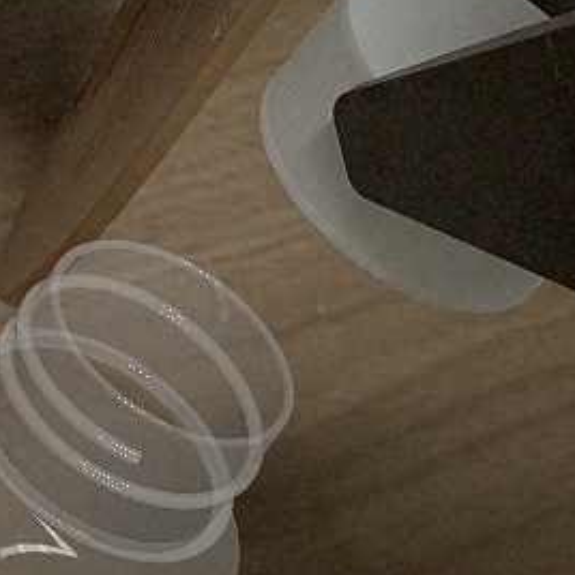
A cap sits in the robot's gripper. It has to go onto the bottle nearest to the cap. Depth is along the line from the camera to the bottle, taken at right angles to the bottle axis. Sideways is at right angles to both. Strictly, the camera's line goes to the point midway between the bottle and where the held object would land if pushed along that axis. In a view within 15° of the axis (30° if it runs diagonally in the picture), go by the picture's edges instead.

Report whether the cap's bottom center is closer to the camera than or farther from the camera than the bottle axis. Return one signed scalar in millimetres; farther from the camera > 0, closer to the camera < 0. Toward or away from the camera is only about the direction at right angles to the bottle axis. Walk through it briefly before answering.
Bottom at x=402, y=185, bottle at x=174, y=339
Gap along the axis ≈ 24.5 mm
Pushed straight on, it lands at x=288, y=336
Its miss has a component of 70.1 px farther from the camera
Scale that way ≈ 4.97 px/mm
Offset = 70.1 / 4.97 = 14.1 mm
=> 14.1
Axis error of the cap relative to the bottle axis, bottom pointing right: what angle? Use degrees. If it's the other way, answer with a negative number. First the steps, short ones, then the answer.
Bottom at x=402, y=185
10 mm back along its center line: x=452, y=124
If it were straight, that would be at x=450, y=121
The difference has a component of 3.4 px right
At about 9.33 px/mm, that's 3.4 / 9.33 = 0.4 mm
Its upper end leans asin(0.4 / 10) = 2° that way, so its bottom points left
=> -2
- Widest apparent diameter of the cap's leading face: 337 px
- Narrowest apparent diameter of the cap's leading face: 177 px
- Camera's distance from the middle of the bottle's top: 45.6 cm
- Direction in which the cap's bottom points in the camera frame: [-0.47, 0.65, 0.60]
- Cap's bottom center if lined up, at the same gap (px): x=287, y=184
